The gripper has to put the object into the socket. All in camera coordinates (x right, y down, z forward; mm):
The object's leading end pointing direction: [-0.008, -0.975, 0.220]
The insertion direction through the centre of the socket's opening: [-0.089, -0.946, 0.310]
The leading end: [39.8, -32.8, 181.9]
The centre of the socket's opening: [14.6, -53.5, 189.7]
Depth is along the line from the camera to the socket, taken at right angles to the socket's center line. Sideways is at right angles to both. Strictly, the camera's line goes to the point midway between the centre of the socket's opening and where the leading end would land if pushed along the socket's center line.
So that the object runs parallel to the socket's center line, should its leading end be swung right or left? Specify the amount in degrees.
Left, 6°
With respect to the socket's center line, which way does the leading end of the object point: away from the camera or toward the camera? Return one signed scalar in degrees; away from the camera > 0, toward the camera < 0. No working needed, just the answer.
-4
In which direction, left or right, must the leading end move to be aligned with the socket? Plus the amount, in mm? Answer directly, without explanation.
Left, 22.8 mm
